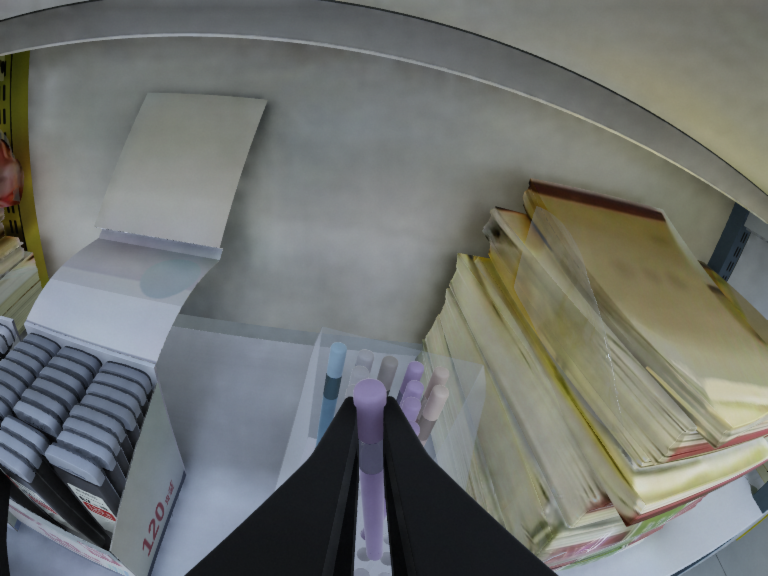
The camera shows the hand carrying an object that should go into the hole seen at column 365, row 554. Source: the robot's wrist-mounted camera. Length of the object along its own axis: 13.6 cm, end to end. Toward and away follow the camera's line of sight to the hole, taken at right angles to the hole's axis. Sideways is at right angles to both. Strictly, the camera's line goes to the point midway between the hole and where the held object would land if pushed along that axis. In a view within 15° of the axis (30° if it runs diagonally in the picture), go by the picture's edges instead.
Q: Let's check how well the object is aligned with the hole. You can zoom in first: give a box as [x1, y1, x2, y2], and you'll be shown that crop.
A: [320, 476, 420, 576]
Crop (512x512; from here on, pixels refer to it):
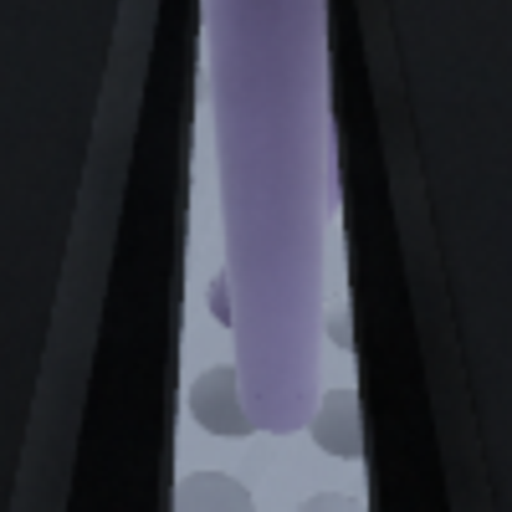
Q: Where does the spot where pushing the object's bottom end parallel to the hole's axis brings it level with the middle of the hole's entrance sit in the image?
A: (249, 449)
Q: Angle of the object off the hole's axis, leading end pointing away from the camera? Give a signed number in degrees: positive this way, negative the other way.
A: +6
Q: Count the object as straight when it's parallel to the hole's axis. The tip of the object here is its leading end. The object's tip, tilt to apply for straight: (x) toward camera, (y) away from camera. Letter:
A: x
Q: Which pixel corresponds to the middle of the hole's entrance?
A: (230, 400)
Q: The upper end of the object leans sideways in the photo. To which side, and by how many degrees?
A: Left, 10°
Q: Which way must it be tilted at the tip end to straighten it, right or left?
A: left
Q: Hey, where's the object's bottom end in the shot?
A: (280, 401)
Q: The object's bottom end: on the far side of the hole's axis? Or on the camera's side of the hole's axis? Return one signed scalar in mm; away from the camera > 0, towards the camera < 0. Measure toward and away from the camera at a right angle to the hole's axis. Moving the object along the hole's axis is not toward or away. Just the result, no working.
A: -4.5
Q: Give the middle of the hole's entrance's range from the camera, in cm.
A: 23.8 cm
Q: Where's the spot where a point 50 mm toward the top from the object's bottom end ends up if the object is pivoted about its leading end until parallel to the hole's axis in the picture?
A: (393, 218)
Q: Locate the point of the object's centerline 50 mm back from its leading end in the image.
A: (274, 225)
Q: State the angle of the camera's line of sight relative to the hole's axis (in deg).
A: 21°
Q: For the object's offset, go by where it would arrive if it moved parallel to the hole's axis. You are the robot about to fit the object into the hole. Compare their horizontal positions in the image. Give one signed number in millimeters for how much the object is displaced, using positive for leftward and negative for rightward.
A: -4.7 mm
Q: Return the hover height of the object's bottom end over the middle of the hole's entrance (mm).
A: 18.0 mm
